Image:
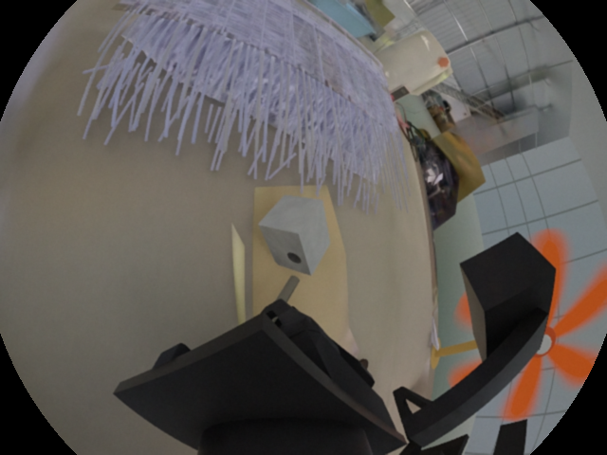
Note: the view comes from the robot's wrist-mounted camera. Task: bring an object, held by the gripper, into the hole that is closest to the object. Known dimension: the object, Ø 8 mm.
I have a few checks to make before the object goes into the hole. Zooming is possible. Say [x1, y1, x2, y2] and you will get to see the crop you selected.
[250, 220, 350, 320]
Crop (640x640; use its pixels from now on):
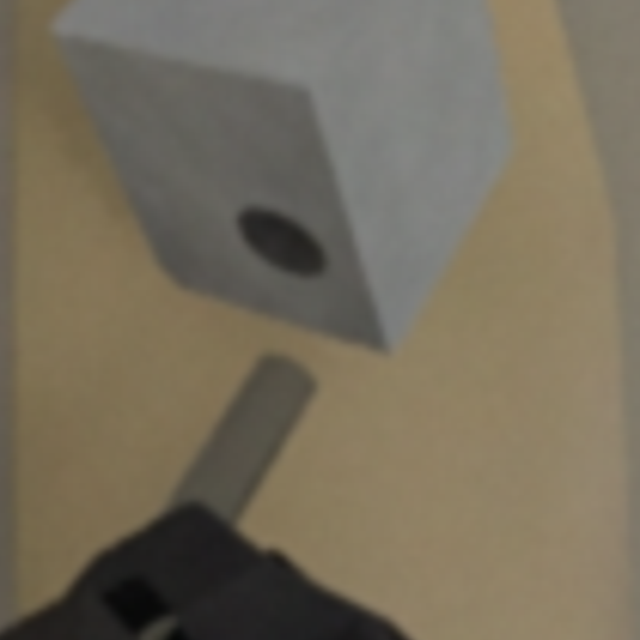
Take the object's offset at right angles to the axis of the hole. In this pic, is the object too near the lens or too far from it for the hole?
Too far
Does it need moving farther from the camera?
No.
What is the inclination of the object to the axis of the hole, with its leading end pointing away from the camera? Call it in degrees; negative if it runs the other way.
5
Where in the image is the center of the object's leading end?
(288, 373)
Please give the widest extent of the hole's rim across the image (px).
87 px
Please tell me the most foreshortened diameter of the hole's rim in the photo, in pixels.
42 px
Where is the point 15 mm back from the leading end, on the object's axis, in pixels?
(229, 469)
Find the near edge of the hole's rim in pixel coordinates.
(292, 224)
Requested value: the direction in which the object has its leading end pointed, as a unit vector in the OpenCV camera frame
[0.43, -0.61, 0.66]
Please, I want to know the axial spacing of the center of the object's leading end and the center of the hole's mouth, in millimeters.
12 mm
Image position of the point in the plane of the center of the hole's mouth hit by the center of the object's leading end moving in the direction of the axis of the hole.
(333, 302)
